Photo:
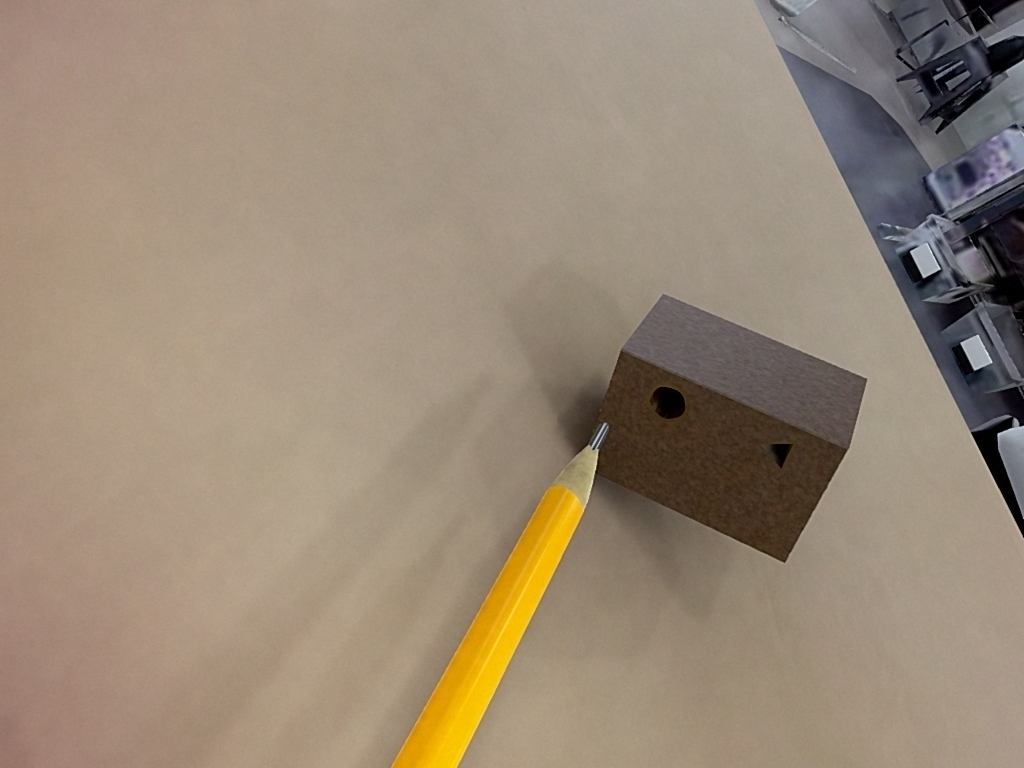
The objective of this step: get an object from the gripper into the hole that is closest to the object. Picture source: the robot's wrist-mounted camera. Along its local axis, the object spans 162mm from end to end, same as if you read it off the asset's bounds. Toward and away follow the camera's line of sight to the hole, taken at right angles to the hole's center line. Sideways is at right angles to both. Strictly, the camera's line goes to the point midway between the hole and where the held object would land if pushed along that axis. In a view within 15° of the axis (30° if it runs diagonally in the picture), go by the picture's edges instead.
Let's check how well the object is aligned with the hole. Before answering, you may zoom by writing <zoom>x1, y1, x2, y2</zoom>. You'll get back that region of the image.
<zoom>510, 320, 760, 570</zoom>
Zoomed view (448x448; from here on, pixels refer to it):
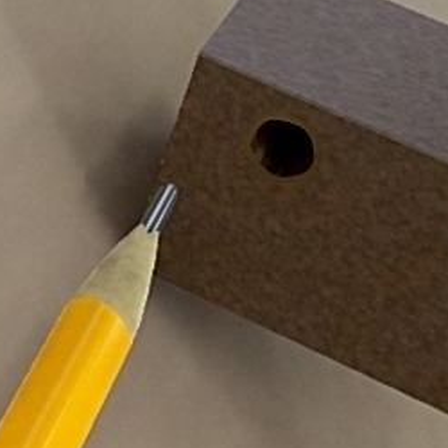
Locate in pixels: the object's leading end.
[171, 186]
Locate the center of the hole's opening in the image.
[282, 148]
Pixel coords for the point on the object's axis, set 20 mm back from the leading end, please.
[114, 295]
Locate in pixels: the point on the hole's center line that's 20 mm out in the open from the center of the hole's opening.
[227, 240]
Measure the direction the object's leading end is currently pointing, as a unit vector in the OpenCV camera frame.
[0.36, -0.49, 0.80]
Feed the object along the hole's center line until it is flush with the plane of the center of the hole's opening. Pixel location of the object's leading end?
[220, 116]
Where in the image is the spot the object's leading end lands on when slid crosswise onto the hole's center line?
[238, 221]
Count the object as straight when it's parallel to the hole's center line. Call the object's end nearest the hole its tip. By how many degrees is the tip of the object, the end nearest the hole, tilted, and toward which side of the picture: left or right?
4° to the left
